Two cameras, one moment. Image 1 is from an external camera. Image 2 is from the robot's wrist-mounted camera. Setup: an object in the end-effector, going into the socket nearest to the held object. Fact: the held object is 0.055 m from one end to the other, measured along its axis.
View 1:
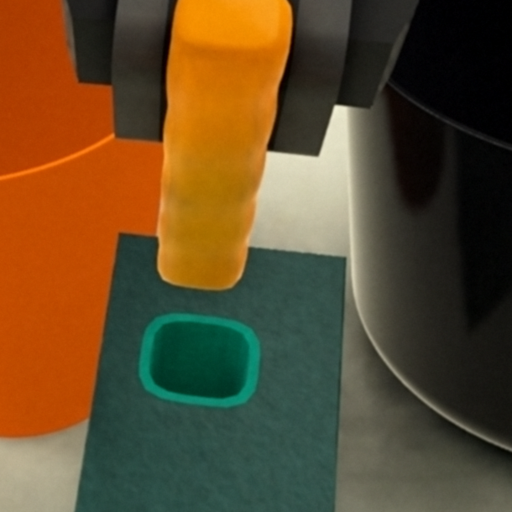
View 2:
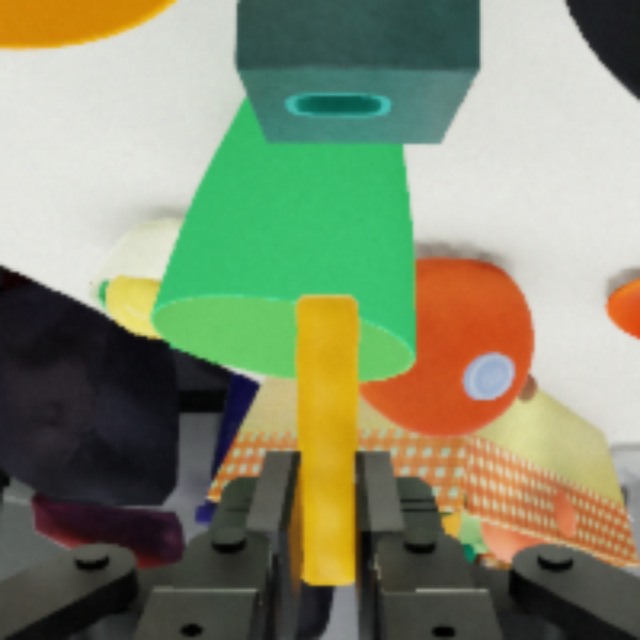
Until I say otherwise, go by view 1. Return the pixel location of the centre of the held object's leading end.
(199, 261)

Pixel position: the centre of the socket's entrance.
(199, 359)

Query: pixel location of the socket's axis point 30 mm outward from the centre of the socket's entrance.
(212, 255)

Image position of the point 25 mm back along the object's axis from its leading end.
(211, 170)

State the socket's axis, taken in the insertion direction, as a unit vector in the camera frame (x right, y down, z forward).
[0.07, 0.52, 0.85]

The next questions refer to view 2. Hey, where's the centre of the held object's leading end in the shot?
(327, 296)

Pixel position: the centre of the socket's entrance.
(338, 105)

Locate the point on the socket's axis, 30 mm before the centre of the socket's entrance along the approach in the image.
(336, 271)

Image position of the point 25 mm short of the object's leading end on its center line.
(327, 430)

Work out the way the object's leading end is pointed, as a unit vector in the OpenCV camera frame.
[0.01, -0.98, -0.20]

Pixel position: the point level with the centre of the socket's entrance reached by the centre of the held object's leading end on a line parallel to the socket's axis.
(329, 111)

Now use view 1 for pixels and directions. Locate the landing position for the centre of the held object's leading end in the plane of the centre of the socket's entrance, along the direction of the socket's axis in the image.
(186, 379)

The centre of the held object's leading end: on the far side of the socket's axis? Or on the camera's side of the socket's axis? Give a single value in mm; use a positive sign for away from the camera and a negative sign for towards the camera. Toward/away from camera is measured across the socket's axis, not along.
-4

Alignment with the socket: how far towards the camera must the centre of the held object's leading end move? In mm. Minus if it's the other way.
-4

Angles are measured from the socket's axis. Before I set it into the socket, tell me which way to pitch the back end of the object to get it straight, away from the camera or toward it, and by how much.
Away from the camera by 8°

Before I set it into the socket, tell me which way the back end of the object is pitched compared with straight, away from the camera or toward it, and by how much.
Toward the camera by 8°

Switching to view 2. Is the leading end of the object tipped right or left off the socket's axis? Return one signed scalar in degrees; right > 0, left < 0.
0

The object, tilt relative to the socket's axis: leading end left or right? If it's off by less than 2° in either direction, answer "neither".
neither
